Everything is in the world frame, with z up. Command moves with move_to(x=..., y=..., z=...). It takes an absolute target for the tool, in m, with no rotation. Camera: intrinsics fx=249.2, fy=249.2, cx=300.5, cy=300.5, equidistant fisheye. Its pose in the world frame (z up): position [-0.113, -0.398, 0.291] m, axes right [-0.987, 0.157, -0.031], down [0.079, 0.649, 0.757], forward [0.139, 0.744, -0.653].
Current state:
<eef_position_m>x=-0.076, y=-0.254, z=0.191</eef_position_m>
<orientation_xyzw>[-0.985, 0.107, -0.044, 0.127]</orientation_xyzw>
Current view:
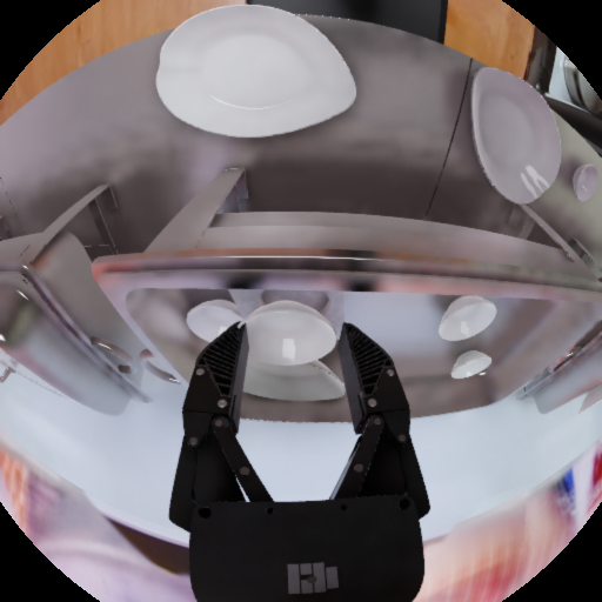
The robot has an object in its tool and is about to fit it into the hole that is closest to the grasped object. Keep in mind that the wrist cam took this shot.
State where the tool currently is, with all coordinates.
x=-0.076, y=-0.254, z=0.191
